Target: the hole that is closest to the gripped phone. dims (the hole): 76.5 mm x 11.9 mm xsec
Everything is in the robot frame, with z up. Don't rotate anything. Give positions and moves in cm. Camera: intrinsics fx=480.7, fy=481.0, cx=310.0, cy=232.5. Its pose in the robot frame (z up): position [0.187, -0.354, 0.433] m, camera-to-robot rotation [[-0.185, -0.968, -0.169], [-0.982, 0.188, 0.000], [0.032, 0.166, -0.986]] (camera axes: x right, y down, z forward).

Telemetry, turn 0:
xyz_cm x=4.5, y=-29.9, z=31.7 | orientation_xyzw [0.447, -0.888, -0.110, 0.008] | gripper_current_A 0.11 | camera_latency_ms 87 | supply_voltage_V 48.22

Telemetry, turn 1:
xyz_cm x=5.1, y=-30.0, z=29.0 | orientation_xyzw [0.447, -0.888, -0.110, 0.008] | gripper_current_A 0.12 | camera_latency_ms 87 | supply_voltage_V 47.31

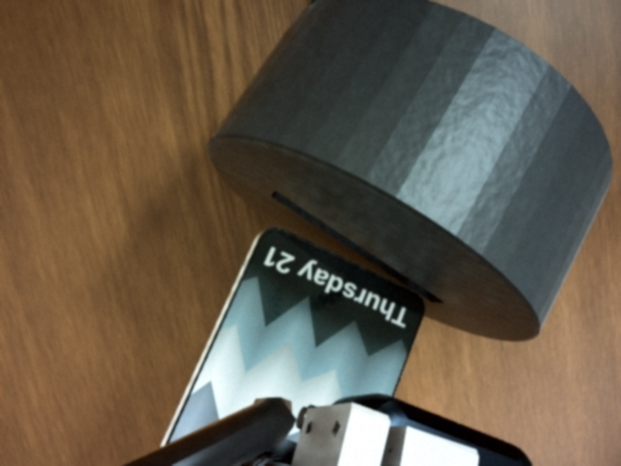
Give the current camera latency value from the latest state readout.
87 ms
